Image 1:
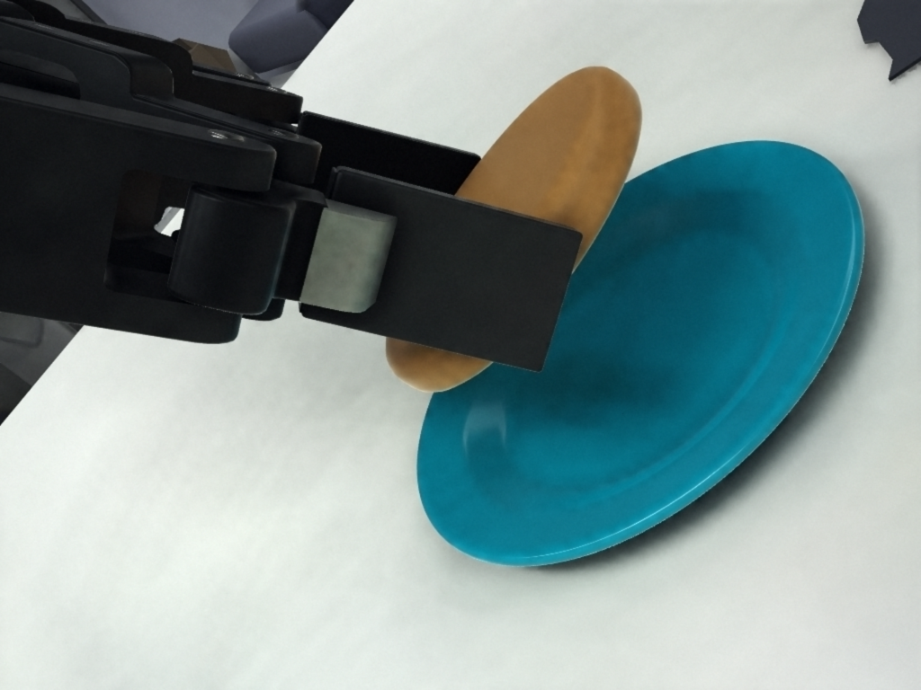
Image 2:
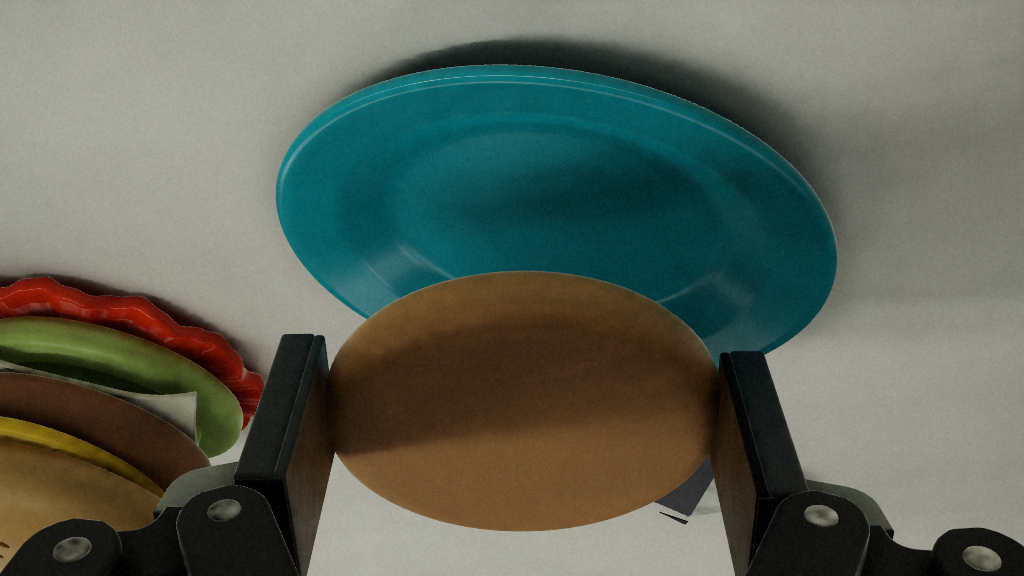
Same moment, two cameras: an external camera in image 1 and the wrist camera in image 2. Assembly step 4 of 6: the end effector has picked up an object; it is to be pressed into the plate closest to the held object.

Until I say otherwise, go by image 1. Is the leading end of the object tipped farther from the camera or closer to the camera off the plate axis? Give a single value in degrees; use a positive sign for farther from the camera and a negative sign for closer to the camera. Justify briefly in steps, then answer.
Leading end at (528, 244)
10 mm back along its center line: (484, 212)
If it were straight, that would be at (493, 206)
The difference has a component of 3.3 px farther from the camera
At about 2.18 px/mm, that's 3.3 / 2.18 = 1.5 mm
Its back end leans asin(1.5 / 10) = 9° that way, so its leading end points closer to the camera
Answer: -9
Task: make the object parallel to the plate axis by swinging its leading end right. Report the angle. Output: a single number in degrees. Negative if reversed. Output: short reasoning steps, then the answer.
Leading end at (528, 244)
10 mm back along its center line: (484, 212)
If it were straight, that would be at (493, 206)
The difference has a component of 10.8 px left
At about 5.68 px/mm, that's 10.8 / 5.68 = 1.9 mm
Its back end leans asin(1.9 / 10) = 11° that way, so its leading end points right
Answer: -11
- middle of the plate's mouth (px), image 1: (613, 334)
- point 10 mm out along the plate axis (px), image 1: (581, 300)
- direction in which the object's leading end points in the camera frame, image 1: [0.80, 0.53, 0.28]
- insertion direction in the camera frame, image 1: [0.65, 0.62, 0.44]
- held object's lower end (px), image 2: (522, 390)
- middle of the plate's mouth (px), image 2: (546, 260)
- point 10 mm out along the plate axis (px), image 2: (538, 308)
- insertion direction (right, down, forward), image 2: [0.15, -0.86, 0.50]
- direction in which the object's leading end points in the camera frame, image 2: [0.00, -0.76, 0.66]
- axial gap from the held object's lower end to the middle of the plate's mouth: 26.2 mm
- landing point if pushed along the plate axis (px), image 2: (544, 260)
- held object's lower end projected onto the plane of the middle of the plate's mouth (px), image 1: (614, 334)
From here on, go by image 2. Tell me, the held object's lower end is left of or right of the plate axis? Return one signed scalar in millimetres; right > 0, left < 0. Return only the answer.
-0.4
